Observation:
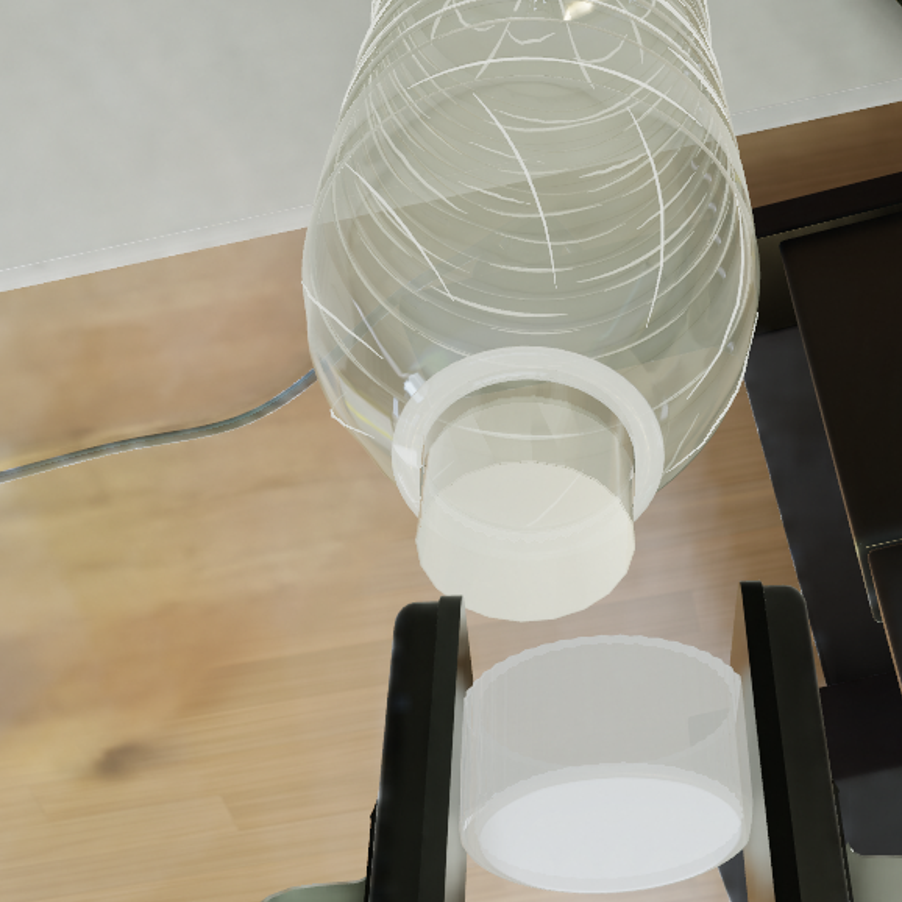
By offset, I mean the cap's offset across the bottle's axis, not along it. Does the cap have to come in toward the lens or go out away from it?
in
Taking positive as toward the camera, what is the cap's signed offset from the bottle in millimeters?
-4.9 mm
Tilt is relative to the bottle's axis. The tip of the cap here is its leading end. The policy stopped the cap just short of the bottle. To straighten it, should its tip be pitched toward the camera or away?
Its tip should be pitched away from the camera.
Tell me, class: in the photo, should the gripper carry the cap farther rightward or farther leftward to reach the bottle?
It should carry it farther leftward.
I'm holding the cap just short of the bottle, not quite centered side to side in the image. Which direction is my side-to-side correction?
Leftward.
